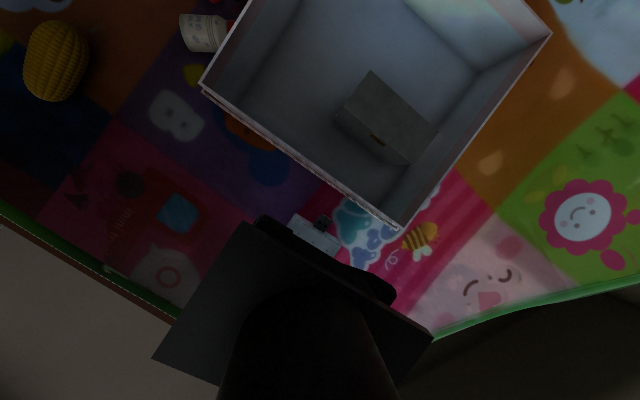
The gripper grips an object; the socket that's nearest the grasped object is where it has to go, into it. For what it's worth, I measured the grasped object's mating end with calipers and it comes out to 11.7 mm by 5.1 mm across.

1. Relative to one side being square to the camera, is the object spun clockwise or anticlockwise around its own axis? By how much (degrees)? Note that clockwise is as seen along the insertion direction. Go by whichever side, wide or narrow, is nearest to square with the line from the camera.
Can't tell exactly from this view: somewhere between 32.0° clockwise and 3.0° anticlockwise. A closer look or another angle would help.

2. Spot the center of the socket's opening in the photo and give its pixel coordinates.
[377, 140]

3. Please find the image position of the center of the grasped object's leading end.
[326, 216]

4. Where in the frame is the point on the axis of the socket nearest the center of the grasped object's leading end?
[323, 214]

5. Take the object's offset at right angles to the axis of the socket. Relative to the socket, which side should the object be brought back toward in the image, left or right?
Left

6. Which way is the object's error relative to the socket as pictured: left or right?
Right

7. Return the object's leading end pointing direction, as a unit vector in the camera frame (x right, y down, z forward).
[0.56, -0.82, -0.08]

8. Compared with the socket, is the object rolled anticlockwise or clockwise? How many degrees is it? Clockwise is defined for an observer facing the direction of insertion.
Hard to tell from this view: somewhere between 7.0° clockwise and 29.0° anticlockwise. I'd look again from closer, or from another side.

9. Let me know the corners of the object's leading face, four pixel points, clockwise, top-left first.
[320, 212], [331, 219], [332, 221], [321, 214]

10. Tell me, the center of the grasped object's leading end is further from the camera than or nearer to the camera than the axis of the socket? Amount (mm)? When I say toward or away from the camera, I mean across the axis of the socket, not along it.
Can't tell exactly from this view: probably between 10.0 mm nearer and 1.0 mm further. A closer look or another angle would help.

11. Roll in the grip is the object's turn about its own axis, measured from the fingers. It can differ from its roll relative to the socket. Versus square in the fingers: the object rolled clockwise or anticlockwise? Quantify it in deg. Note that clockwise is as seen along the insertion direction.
Unclear from this view: somewhere between 8.0° clockwise and 27.0° anticlockwise. A closer look or another angle would help.

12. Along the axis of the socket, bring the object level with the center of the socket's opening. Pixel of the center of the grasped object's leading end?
[381, 142]

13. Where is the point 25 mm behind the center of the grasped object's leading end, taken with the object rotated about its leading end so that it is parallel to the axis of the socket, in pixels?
[309, 239]

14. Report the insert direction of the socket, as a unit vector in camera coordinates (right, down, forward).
[0.59, -0.81, -0.07]

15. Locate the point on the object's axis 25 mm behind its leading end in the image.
[310, 240]

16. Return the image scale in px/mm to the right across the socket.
1.2

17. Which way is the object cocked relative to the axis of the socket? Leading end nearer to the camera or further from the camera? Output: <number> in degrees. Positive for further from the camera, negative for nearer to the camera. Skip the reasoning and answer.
-0.6

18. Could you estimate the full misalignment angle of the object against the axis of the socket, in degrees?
1.7°
